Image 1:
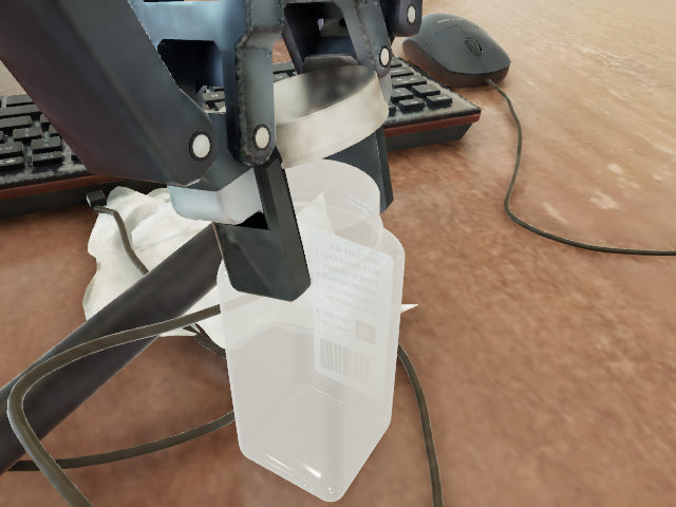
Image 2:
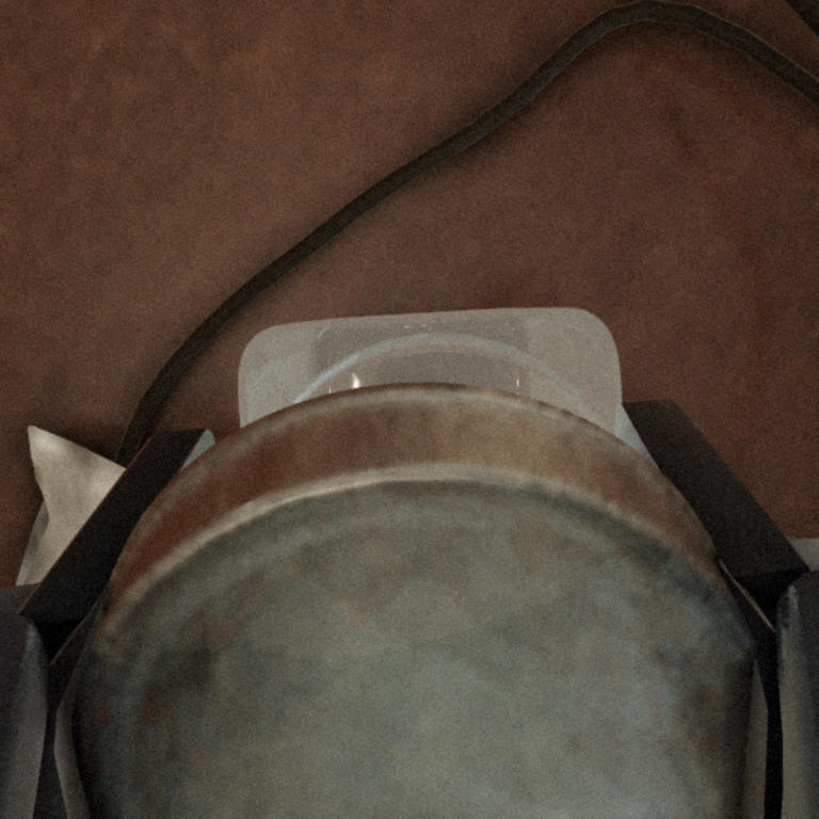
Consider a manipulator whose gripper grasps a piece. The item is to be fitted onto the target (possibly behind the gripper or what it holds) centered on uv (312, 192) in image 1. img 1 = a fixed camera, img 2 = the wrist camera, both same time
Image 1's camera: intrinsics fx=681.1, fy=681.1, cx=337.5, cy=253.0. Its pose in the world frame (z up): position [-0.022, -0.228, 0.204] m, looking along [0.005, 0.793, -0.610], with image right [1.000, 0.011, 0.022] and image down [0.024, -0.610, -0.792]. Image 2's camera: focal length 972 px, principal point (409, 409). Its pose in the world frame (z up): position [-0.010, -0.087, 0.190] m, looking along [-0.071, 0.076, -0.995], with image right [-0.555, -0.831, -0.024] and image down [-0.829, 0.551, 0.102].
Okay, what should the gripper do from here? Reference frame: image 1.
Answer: Tilt the piece's tail end 17 degrees right and 10 degrees towards the camera, pivoting on its leading end. Shift the piece 2.1 mm right and 3.9 mm towards the camera. Then guide it straight on.
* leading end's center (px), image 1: (303, 135)
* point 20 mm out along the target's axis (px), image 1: (312, 123)
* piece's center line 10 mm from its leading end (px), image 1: (291, 98)
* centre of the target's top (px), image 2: (440, 558)
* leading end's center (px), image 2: (417, 664)
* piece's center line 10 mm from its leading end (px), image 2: (420, 770)
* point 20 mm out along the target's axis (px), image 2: (443, 634)
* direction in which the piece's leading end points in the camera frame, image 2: [-0.01, -0.43, 0.90]
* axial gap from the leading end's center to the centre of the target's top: 14.8 mm
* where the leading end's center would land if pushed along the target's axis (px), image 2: (419, 603)
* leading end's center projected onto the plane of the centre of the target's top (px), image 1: (304, 184)
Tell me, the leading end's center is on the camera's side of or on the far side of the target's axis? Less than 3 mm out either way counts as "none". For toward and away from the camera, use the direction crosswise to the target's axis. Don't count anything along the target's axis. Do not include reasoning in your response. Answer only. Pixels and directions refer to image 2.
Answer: far side
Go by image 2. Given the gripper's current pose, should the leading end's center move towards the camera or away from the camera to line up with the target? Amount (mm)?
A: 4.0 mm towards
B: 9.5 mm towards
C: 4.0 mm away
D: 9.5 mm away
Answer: A
